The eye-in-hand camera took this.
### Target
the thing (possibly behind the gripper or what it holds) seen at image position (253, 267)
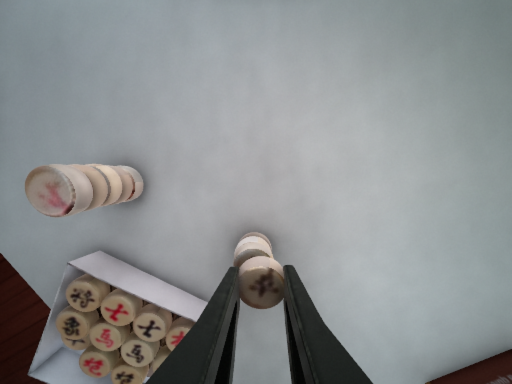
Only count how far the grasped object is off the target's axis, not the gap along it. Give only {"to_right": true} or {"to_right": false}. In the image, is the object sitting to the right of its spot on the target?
{"to_right": true}

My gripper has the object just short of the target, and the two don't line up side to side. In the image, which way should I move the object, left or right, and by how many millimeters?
Left, 4.9 mm

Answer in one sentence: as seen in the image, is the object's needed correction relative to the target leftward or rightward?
Its needed correction is leftward.

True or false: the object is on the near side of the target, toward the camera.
True
